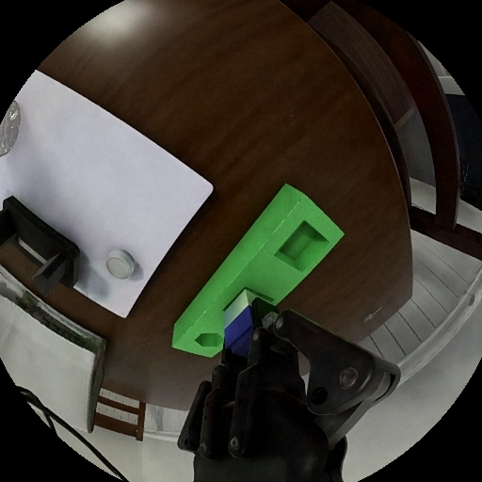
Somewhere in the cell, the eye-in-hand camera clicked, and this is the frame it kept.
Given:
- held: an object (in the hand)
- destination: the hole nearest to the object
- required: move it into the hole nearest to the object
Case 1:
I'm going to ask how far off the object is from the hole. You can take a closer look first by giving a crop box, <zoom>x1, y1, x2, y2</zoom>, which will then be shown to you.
<zoom>200, 250, 310, 360</zoom>
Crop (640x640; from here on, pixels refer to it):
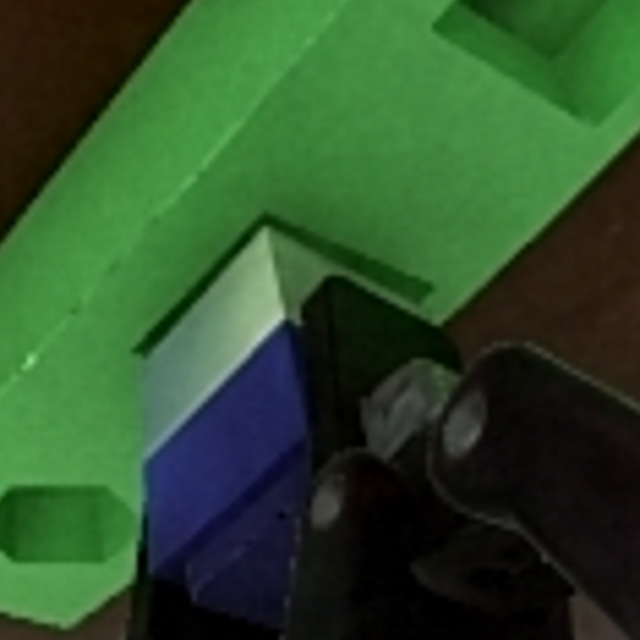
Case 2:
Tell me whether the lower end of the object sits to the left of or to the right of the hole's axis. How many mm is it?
Left, 0.6 mm
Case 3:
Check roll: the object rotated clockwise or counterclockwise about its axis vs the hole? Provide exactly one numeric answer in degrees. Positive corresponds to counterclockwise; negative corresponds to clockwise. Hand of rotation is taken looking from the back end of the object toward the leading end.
-1
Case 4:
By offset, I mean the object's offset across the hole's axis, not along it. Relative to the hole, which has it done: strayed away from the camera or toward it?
toward
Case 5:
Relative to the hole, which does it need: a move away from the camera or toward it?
away
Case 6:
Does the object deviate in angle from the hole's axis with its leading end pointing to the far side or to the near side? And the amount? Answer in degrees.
Far side, 8 deg
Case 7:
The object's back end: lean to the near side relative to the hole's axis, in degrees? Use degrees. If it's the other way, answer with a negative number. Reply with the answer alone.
+8
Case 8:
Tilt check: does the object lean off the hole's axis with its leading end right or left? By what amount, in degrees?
Right, 1 deg
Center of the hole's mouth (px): (284, 321)
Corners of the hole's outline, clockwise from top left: (263, 211), (438, 286), (302, 410), (129, 352)
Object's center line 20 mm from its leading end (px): (304, 436)
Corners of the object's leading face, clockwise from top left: (264, 223), (431, 310), (302, 437), (137, 365)
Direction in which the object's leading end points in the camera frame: [-0.10, -0.36, 0.93]
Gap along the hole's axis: 5.4 mm
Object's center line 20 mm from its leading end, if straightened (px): (309, 448)
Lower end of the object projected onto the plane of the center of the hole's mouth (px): (279, 313)
